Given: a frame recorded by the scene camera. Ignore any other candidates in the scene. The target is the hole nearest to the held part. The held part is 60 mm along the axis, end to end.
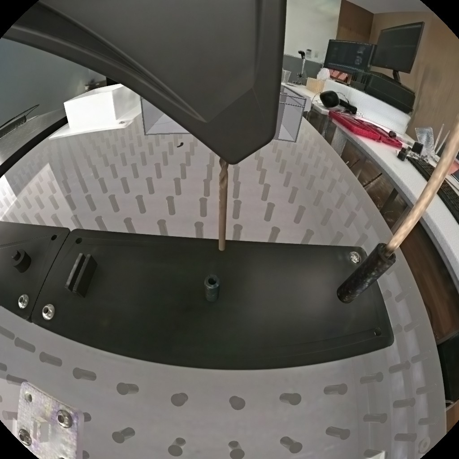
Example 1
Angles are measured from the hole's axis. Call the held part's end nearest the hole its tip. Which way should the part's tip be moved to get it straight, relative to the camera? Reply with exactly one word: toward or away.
toward
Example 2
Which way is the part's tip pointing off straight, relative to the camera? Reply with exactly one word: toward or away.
away
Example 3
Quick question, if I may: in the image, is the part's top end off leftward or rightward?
It is off 2° leftward.
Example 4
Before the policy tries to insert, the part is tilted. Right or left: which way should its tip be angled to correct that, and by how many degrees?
Left, 2 degrees
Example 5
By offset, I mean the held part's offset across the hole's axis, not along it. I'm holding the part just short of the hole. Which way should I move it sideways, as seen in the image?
Left.
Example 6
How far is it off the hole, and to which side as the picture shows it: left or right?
3.1 mm to the right
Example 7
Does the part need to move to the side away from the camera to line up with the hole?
No
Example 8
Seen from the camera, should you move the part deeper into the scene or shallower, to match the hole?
Shallower
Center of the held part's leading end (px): (221, 248)
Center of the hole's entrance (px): (212, 281)
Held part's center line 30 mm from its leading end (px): (223, 180)
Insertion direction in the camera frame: [-0.07, 0.67, 0.74]
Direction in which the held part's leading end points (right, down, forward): [-0.04, 0.65, 0.76]
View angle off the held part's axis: 35°
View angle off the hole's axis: 28°
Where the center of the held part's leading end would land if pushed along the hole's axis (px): (220, 270)
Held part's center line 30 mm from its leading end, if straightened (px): (227, 178)
